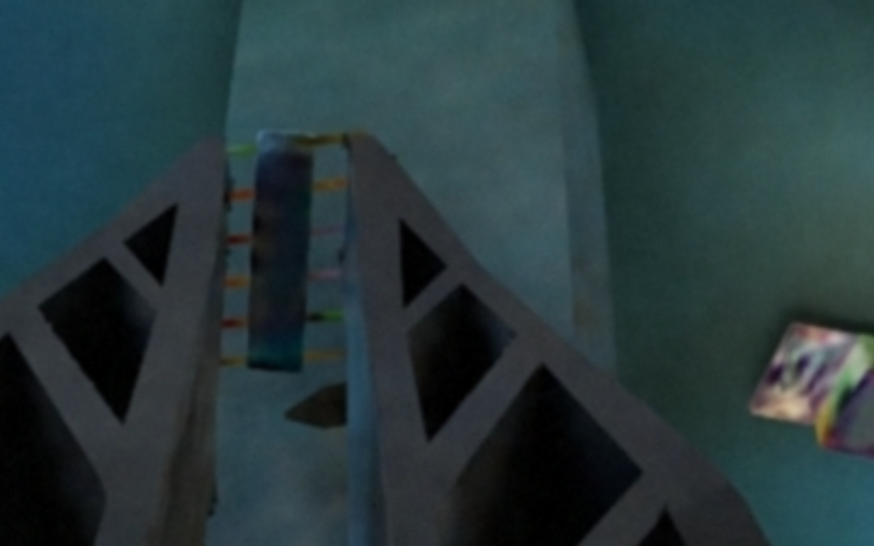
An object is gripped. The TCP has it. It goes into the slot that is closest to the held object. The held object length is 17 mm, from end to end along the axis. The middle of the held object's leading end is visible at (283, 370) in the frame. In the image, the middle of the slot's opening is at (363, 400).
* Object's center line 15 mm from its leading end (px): (297, 164)
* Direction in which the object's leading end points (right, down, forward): [-0.04, 0.78, 0.62]
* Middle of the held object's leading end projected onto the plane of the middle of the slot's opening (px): (296, 407)
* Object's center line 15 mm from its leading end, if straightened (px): (215, 169)
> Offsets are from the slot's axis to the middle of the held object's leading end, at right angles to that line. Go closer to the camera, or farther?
Closer.
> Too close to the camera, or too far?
Too far.
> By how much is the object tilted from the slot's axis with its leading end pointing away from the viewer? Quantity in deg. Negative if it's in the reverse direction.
+4
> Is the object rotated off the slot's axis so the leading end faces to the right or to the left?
Left
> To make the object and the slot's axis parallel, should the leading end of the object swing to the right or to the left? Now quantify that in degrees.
Right, 17°
